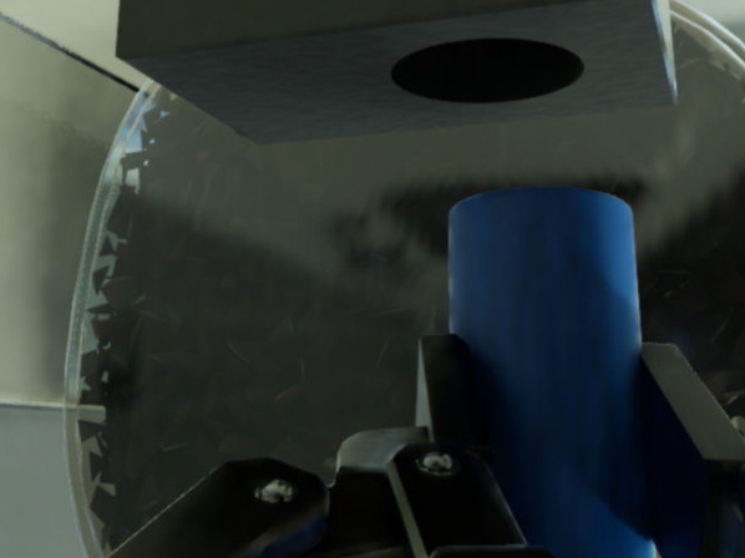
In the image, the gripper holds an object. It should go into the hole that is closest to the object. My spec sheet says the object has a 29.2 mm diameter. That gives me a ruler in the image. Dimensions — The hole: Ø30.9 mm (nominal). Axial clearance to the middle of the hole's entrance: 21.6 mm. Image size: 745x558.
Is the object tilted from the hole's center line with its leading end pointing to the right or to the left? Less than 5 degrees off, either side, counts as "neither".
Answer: neither

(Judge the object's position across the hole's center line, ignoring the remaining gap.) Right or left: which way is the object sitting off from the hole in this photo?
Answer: right

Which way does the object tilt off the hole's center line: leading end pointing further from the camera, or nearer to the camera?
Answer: Further

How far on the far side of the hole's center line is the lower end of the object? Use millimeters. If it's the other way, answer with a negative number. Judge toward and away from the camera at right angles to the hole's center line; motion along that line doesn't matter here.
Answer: 7.7

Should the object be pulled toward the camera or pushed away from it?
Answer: pulled
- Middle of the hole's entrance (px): (486, 73)
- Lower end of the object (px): (539, 212)
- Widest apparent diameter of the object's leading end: 183 px
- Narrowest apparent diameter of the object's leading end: 51 px
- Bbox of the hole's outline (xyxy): [391, 38, 583, 102]
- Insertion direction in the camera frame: [0.01, -0.96, 0.29]
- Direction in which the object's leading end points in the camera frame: [0.03, -0.93, 0.36]
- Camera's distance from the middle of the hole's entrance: 17.5 cm
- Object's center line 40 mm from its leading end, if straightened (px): (551, 472)
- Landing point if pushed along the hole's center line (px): (533, 86)
